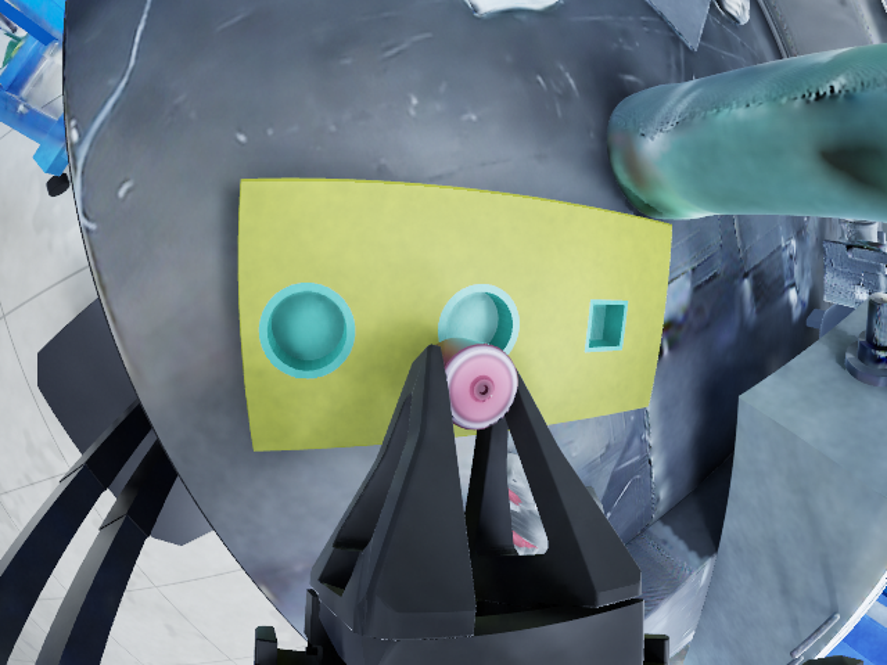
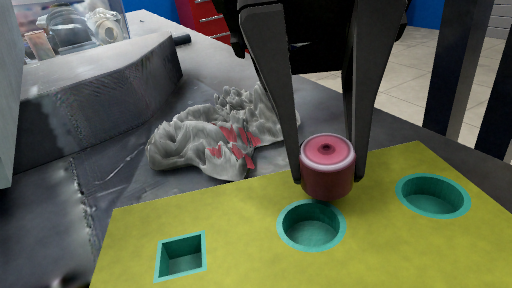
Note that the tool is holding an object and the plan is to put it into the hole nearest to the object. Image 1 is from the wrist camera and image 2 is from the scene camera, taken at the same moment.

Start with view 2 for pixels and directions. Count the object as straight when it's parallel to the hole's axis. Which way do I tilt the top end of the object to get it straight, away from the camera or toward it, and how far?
Away from the camera, 7.6 degrees
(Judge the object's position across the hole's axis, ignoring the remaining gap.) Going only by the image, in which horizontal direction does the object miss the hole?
Rightward
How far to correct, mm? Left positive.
8.0 mm
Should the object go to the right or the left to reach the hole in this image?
The left
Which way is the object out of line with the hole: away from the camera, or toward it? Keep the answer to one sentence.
It is out of line away from the camera.
